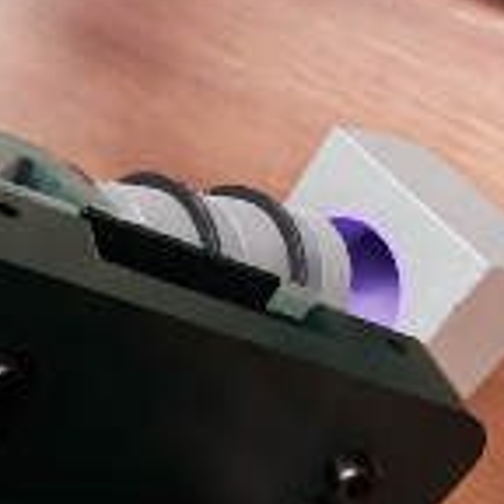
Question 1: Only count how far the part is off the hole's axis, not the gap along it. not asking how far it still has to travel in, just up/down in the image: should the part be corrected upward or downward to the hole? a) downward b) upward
a
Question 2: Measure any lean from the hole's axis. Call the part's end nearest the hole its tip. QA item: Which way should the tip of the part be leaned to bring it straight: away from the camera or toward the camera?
The tip should be leaned 7.5° toward the camera.
